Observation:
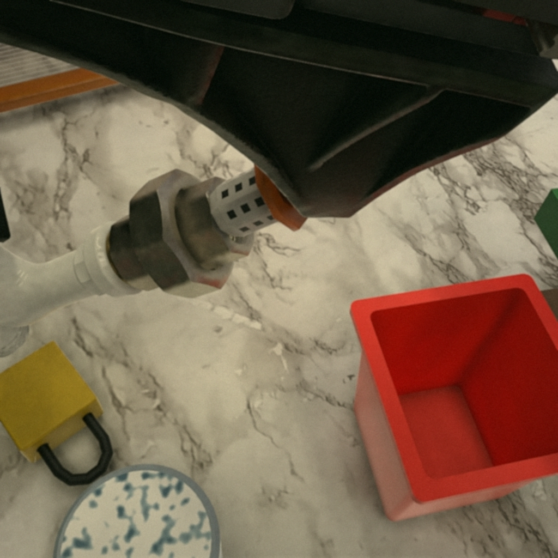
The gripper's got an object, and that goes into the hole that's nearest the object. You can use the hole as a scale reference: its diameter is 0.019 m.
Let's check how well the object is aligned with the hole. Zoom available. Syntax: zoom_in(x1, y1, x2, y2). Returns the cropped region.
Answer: zoom_in(180, 140, 320, 280)
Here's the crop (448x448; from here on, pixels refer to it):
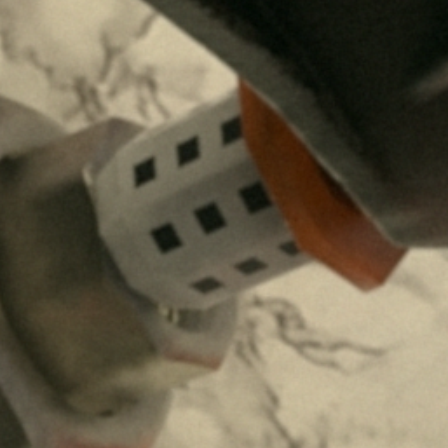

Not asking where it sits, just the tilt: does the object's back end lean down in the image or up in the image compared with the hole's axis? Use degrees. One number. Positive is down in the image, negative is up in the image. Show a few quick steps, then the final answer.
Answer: Leading end at (141, 234)
10 mm back along its center line: (224, 196)
If it were straight, that would be at (227, 200)
The difference has a component of 5.1 px up in the image
At about 10.6 px/mm, that's 5.1 / 10.6 = 0.5 mm
Its back end leans asin(0.5 / 10) = 3° that way, so its leading end points down in the image
Answer: -3

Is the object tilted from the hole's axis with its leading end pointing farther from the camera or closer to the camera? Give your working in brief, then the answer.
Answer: If it were straight, the object would be seen about 62° from end-on
It's seen about 60° from end-on
Its back end leans 62 - 60 = 2° closer to the camera, so its leading end points farther from the camera
Answer: Farther

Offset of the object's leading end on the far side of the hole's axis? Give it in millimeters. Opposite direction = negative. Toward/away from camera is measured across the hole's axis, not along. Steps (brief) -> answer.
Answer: Leading end at (141, 234), hole at (174, 241)
Gap along the axis ≈ 0.4 mm
Pushed straight in, it lands at (137, 236)
Its miss has a component of 32.0 px closer to the camera
Scale that way ≈ 4.62 px/mm
Offset = 32.0 / 4.62 = 6.9 mm
Answer: -6.9

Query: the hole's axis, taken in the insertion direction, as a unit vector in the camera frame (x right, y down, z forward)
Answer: [-0.86, 0.28, 0.42]

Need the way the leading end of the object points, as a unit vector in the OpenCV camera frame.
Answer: [-0.83, 0.31, 0.46]

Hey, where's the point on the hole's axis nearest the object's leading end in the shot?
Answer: (177, 240)
